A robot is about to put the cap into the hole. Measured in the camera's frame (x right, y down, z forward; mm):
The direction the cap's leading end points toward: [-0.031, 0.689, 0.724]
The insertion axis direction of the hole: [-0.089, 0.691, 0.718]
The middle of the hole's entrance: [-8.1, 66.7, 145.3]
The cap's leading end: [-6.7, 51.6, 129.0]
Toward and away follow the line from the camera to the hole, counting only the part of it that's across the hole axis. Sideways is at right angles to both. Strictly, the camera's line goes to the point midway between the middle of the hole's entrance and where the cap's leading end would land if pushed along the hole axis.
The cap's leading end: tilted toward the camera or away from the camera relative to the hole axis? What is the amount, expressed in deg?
0.6° away
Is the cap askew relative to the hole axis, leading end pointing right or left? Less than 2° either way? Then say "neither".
Right
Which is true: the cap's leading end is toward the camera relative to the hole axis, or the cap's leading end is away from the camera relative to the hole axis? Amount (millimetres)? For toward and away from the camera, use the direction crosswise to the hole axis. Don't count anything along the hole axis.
0.5 mm toward
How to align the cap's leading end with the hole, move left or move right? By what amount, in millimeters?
0.6 mm right
